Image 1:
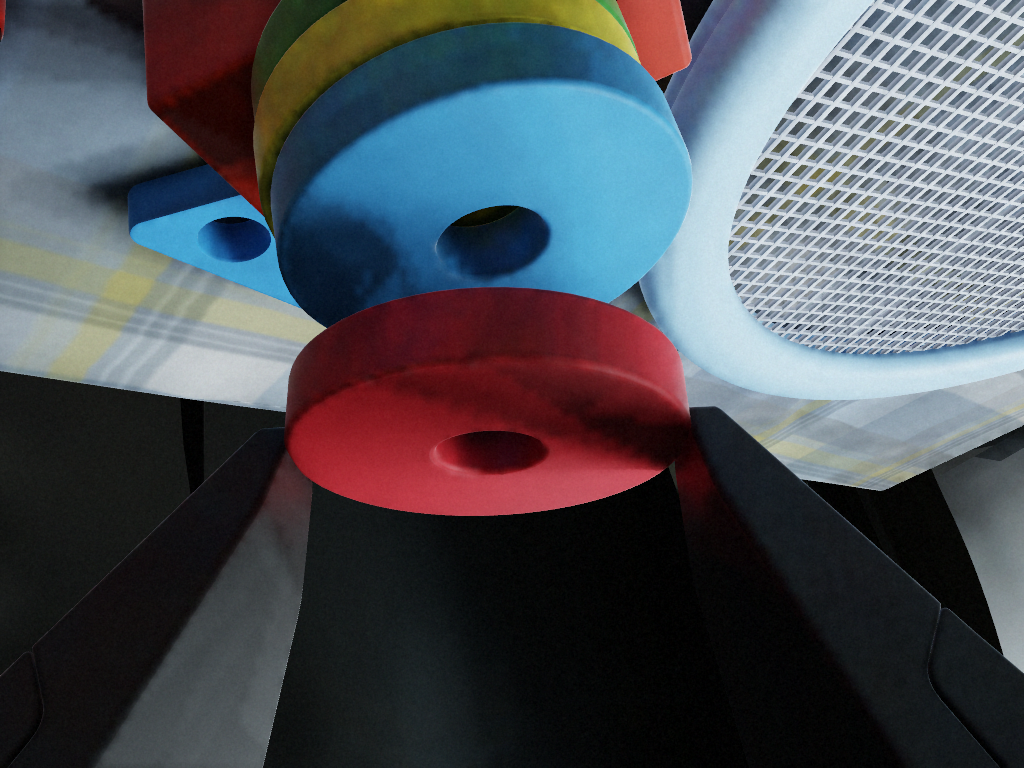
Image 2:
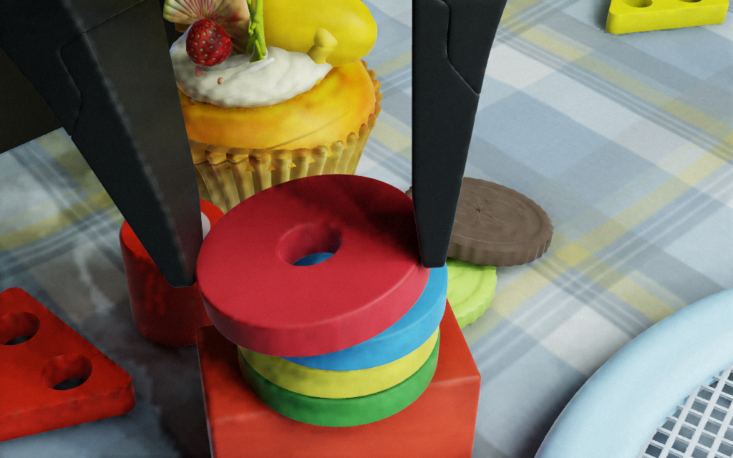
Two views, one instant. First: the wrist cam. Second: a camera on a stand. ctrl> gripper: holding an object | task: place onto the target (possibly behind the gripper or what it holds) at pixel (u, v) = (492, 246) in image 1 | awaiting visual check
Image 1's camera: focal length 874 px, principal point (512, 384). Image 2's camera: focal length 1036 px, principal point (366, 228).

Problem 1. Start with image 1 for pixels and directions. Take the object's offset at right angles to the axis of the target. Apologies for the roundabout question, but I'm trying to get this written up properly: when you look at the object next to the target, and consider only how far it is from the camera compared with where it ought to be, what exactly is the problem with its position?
It's too far from the camera
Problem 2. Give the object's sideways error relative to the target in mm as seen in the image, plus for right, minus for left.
-4.4 mm
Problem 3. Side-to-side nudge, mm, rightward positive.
4.4 mm
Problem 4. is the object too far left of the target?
yes
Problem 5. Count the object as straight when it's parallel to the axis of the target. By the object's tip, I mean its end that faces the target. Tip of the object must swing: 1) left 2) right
1
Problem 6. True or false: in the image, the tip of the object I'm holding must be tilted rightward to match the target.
False
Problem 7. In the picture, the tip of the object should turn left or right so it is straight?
left
